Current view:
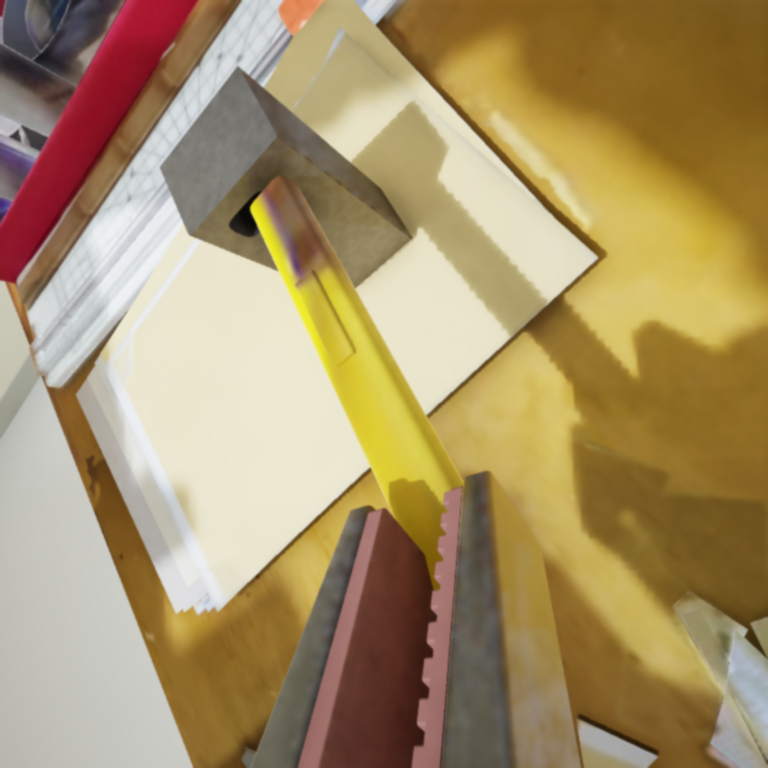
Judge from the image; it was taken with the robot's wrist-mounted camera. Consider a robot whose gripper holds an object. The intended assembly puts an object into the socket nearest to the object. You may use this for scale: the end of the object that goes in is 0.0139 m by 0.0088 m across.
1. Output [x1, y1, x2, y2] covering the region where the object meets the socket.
[150, 80, 410, 340]
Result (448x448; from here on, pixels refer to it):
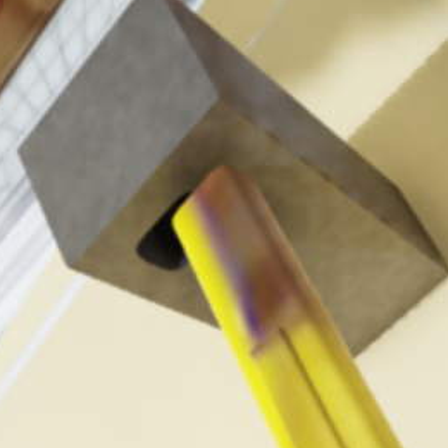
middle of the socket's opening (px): (183, 232)
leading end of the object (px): (210, 198)
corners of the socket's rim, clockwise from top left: (190, 184), (236, 212), (177, 275), (128, 253)
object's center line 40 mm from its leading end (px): (303, 377)
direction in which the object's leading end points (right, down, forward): [-0.42, -0.79, 0.44]
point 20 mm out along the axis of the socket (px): (229, 323)
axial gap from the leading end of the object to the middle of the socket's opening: 1.2 mm
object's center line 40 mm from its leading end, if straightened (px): (314, 394)
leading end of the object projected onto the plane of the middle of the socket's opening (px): (208, 193)
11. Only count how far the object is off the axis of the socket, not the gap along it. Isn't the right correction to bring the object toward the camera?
No
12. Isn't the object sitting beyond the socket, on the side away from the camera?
No
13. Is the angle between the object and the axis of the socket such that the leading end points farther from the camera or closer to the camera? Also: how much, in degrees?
farther, 6.9°
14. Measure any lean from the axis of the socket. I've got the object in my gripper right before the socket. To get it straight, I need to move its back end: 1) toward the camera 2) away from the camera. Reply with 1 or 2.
2
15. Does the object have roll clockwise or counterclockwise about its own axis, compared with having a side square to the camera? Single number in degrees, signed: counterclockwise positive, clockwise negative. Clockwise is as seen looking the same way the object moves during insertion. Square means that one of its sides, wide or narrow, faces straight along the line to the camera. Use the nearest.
25.5
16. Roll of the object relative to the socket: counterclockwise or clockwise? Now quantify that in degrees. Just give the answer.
clockwise, 0.3°
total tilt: 6.9°
